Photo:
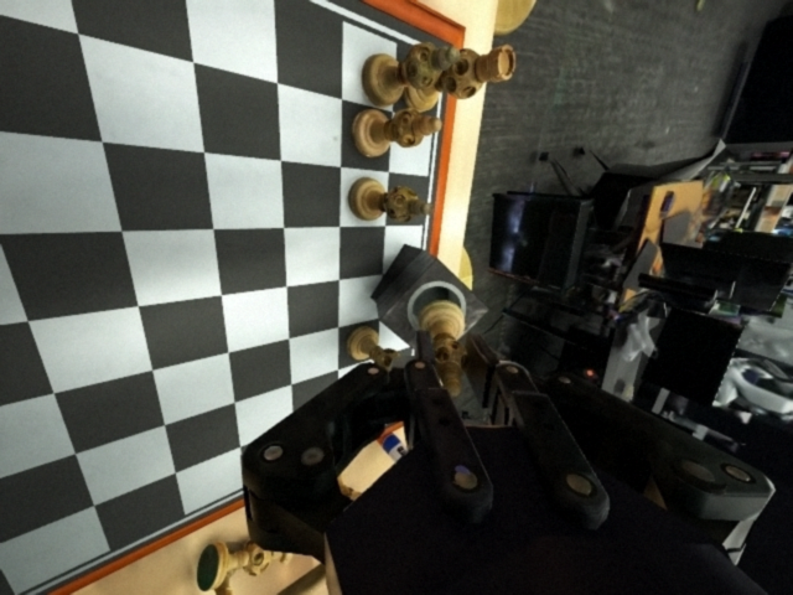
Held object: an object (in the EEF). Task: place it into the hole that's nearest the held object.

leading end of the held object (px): (440, 319)
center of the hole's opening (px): (437, 310)
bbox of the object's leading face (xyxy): [418, 299, 463, 338]
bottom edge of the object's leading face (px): (439, 338)
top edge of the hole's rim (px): (437, 285)
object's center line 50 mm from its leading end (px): (450, 365)
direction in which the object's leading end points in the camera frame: [0.04, -0.41, 0.91]
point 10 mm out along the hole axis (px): (440, 314)
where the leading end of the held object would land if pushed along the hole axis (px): (438, 316)
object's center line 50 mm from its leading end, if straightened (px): (464, 351)
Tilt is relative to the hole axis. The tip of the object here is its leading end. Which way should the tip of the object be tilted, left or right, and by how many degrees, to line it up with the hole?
Left, 8 degrees
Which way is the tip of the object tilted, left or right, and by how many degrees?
Right, 8 degrees
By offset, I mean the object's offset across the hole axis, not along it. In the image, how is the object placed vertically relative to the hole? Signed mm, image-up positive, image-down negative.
-4 mm
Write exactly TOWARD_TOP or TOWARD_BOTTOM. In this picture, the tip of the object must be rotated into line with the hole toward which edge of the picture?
TOWARD_BOTTOM
